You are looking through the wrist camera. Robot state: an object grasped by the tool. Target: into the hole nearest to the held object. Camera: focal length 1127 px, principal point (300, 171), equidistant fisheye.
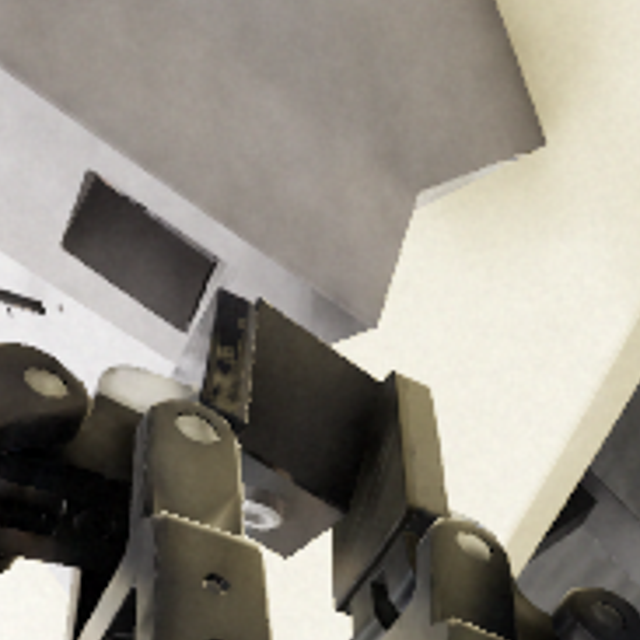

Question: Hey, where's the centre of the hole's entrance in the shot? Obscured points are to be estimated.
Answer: (141, 259)
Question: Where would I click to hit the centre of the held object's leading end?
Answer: (293, 372)
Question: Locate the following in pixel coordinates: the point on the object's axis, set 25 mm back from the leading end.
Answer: (252, 503)
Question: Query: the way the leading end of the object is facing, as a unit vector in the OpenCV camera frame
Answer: [0.24, -0.70, 0.67]
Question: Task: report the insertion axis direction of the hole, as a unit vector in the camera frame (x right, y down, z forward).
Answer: [0.29, -0.76, 0.59]
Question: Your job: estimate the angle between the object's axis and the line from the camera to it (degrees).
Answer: 58 deg
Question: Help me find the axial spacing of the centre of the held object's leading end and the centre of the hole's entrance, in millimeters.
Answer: 11 mm
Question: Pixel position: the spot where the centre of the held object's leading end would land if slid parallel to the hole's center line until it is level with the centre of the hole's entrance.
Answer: (312, 317)
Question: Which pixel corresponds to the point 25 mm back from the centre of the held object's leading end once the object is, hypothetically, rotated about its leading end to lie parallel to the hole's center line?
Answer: (245, 508)
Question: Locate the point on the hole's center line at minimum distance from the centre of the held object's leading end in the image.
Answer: (116, 311)
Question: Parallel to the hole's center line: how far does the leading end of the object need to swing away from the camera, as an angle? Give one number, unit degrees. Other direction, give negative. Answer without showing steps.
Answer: -7
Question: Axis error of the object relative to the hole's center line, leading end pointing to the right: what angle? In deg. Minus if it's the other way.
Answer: -1
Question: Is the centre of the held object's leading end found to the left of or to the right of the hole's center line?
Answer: right
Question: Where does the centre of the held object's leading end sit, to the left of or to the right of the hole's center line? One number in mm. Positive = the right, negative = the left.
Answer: 31
